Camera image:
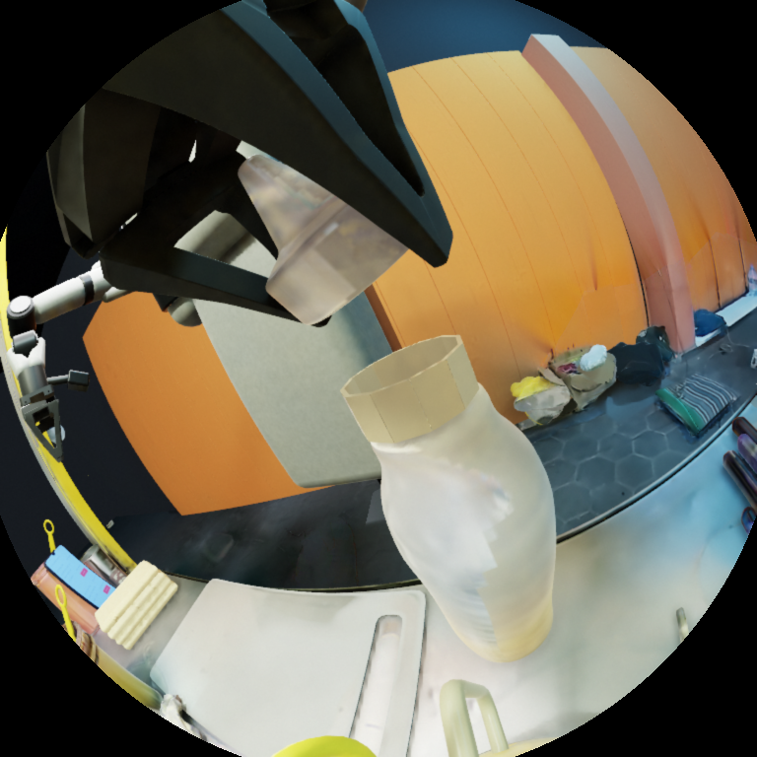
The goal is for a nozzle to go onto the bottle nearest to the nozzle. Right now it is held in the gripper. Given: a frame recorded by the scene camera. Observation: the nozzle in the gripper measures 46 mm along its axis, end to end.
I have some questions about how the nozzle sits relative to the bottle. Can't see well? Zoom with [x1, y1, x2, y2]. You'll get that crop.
[190, 30, 600, 440]
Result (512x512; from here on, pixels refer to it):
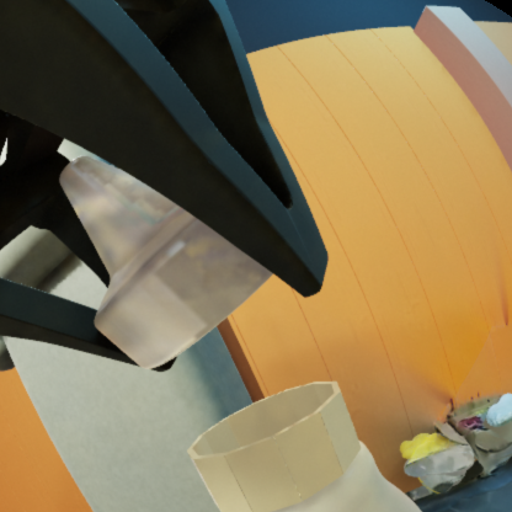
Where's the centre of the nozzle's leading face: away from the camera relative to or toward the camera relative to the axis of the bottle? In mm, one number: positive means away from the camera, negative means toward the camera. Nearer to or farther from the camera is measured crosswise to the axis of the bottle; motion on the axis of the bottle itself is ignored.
-1
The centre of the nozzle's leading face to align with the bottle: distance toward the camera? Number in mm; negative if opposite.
-1
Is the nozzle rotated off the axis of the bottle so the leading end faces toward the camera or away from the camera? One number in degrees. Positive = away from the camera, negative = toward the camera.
18.0
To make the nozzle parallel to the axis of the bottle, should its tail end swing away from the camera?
Yes
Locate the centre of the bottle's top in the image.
(262, 415)
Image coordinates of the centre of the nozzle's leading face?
(215, 302)
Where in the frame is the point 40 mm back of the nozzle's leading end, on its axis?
(94, 175)
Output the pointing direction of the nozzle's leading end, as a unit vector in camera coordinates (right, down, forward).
[0.62, 0.62, 0.48]
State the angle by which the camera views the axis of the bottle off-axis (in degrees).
77.1 degrees
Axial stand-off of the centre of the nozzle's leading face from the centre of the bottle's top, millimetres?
28 mm
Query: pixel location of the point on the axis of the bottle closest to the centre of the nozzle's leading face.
(210, 305)
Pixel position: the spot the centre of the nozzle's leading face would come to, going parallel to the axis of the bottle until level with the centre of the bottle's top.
(267, 414)
